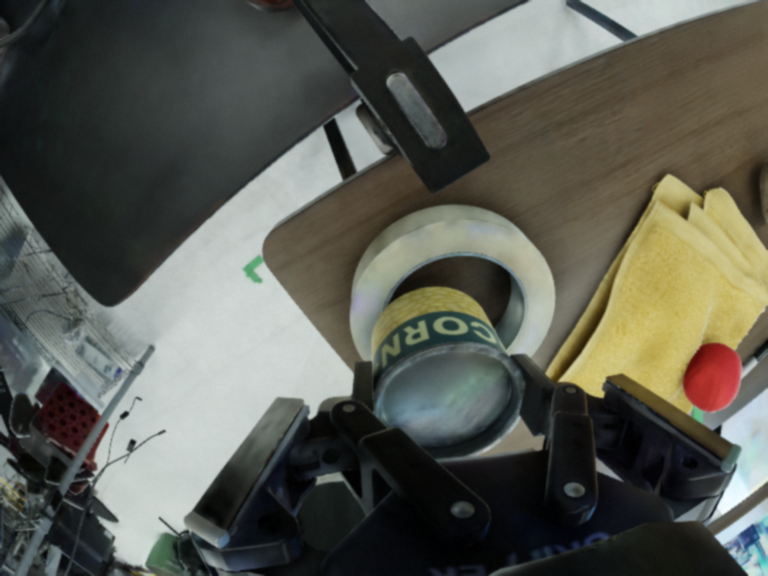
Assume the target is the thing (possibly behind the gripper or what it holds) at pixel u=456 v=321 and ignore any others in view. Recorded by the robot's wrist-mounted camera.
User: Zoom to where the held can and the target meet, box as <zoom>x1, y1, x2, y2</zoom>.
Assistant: <zoom>280, 160, 590, 470</zoom>
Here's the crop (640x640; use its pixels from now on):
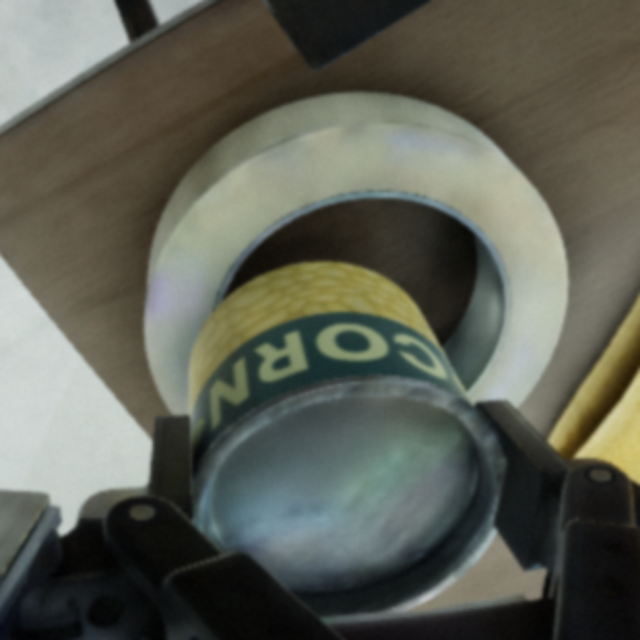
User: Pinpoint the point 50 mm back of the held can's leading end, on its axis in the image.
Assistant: (346, 502)
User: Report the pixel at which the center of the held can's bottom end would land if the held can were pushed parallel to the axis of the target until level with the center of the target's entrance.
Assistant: (310, 363)
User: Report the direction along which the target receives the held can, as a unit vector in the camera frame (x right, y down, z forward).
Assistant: [-0.02, -0.48, 0.88]
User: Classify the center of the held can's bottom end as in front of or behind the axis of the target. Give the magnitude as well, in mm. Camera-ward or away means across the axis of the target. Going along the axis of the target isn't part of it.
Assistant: behind, 4.8 mm
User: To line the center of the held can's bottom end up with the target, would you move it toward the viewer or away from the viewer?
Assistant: toward
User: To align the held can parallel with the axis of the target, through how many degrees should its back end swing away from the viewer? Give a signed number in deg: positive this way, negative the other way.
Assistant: +4
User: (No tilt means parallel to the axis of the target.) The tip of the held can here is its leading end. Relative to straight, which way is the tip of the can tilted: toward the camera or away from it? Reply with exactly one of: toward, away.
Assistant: away
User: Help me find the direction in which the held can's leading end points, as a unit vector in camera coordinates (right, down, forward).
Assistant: [-0.03, -0.40, 0.92]
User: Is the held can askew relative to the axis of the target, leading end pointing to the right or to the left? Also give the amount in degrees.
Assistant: left, 2°
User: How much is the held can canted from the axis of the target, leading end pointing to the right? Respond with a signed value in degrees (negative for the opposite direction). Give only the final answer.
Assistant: -2
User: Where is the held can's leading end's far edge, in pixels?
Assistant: (339, 465)
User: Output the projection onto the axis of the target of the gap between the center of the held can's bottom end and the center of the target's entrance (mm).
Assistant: 4.8 mm
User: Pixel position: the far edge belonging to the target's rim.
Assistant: (389, 439)
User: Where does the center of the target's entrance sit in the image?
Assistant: (365, 333)
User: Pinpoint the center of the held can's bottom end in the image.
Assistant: (313, 374)
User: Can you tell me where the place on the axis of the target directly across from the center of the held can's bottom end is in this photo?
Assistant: (368, 343)
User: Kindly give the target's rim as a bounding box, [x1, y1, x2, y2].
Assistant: [215, 196, 504, 443]
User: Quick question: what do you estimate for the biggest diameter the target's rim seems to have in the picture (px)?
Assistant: 294 px
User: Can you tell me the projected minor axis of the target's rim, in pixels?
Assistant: 239 px
